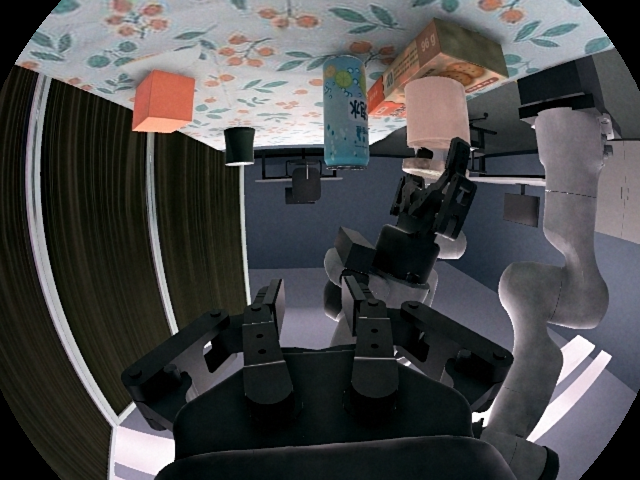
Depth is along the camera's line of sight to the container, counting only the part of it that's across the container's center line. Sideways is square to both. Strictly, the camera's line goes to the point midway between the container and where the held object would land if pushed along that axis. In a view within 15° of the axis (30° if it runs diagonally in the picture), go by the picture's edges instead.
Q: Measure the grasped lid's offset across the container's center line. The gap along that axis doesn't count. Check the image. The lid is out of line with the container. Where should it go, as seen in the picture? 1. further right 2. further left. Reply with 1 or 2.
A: 1

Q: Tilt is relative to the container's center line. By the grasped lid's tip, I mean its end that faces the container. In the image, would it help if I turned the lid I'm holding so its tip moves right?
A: No

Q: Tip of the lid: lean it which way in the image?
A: Left

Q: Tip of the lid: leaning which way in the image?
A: Right
